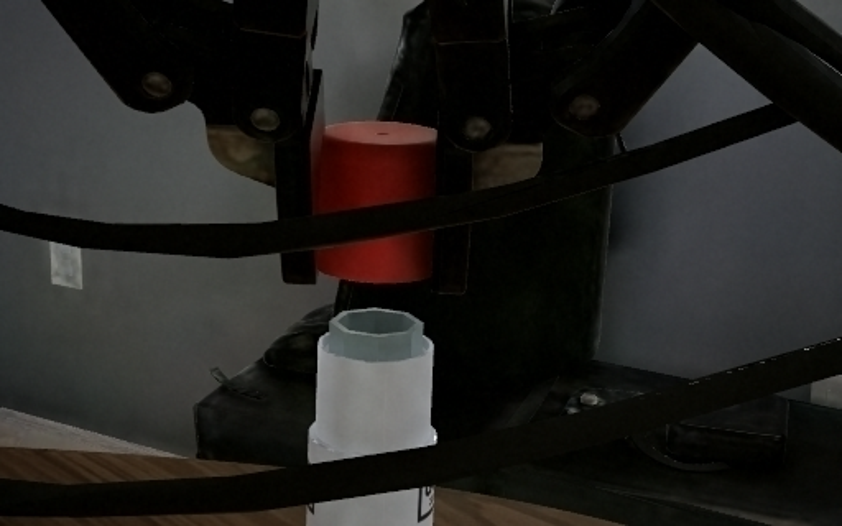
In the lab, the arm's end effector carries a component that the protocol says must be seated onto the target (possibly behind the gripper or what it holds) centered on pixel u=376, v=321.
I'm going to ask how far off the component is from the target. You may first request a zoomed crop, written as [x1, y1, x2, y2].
[220, 90, 540, 410]
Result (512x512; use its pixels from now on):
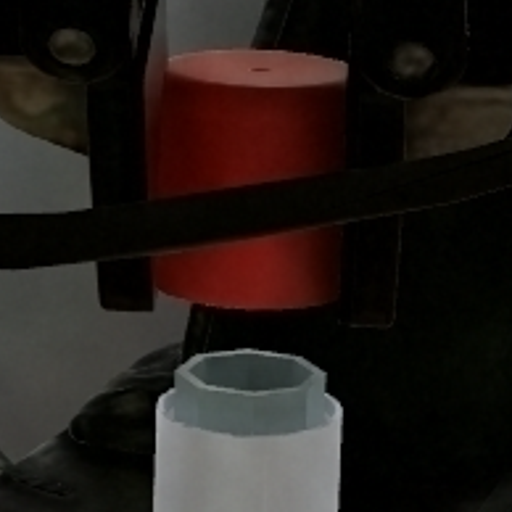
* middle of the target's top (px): x=251, y=371
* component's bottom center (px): x=252, y=279
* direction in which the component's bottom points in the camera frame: [-0.04, 0.96, 0.28]
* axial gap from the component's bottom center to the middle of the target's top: 13 mm
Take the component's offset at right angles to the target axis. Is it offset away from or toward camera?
Toward
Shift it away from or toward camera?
Away
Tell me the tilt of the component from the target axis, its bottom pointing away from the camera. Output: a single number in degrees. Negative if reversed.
0
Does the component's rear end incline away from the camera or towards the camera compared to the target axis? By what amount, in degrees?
0 degrees
